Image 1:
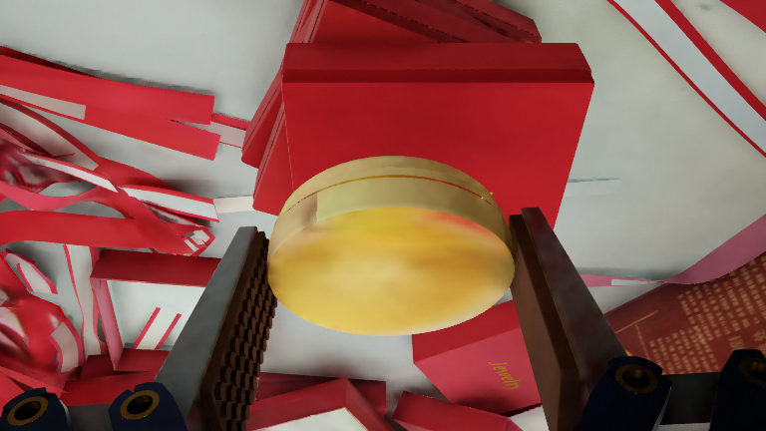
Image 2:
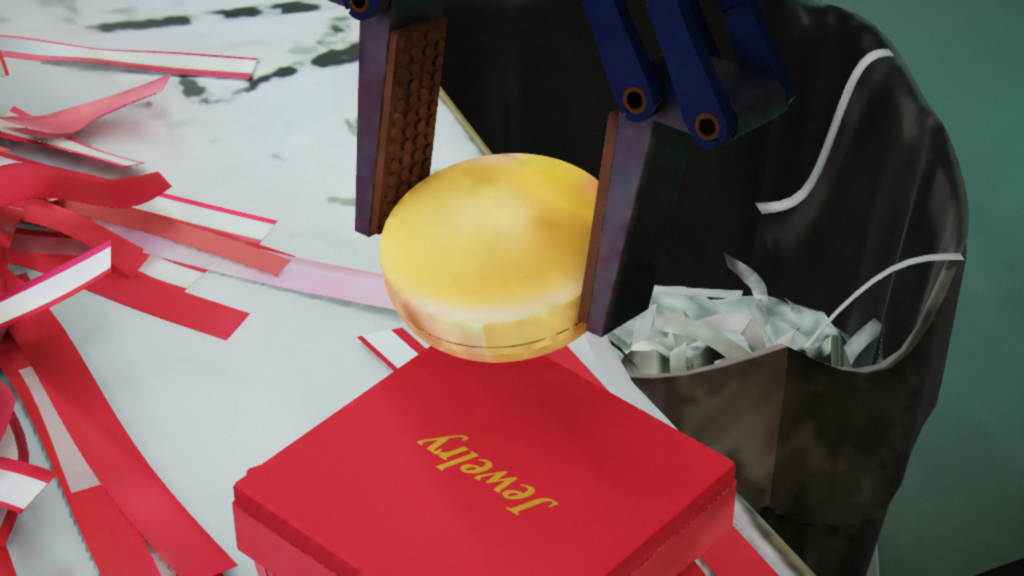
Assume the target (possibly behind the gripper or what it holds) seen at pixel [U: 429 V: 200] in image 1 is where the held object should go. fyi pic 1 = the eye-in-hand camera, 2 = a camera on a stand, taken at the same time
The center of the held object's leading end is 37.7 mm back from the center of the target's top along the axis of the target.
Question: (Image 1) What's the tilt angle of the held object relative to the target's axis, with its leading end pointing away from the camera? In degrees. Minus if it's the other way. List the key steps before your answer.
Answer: If it were straight, the held object would be seen about 44° from end-on
It's seen about 54° from end-on
Its back end leans 54 - 44 = 10° further from the camera, so its leading end points nearer to the camera
=> -10
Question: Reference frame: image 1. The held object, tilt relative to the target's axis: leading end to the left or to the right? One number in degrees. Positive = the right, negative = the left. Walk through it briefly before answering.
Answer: Leading end at (389, 226)
10 mm back along its center line: (390, 259)
If it were straight, that would be at (390, 254)
The difference has a component of 0.7 px to the left
At about 4.04 px/mm, that's 0.7 / 4.04 = 0.2 mm
Its back end leans asin(0.2 / 10) = 1° that way, so its leading end points to the right
=> 1
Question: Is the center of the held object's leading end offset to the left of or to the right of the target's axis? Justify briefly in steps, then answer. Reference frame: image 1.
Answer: Leading end at (389, 226), target at (429, 200)
Gap along the axis ≈ 37.7 mm
Pushed straight on, it lands at (385, 139)
Its miss has a component of 38.4 px to the left
Scale that way ≈ 3.16 px/mm
Offset = 38.4 / 3.16 = 12.2 mm
=> left
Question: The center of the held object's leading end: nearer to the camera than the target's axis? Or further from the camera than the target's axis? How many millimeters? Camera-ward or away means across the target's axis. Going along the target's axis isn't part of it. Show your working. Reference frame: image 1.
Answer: Image 1: leading end at (389, 226), target at (429, 200)
Image 2: leading end at (507, 282), target at (485, 472)
Let g be the gap along the axis, d the offset away from image 1's camera, and s the offset to the right in image 1
s ≈ -12.1 mm
In image 1 it looks 5.4 mm out along the axis: 0.67 g + 0.74 d + 0.03 s = 5.4
In image 2 it looks 47.0 mm out along the axis: 0.73 g - 0.55 d - 0.4 s = 47.0
Solving: g = 37.8 mm, d = -26.5 mm
=> nearer, 26.5 mm
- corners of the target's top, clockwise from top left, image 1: (279, 82), (598, 81), (538, 287), (303, 289)
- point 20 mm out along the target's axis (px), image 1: (434, 244)
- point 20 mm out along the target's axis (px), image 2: (485, 412)
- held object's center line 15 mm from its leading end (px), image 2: (500, 239)
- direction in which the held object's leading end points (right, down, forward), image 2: [0.11, 0.70, 0.71]
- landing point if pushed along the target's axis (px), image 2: (507, 396)
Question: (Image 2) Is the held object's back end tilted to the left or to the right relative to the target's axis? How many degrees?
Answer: left, 6°
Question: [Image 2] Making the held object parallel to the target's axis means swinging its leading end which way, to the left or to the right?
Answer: left
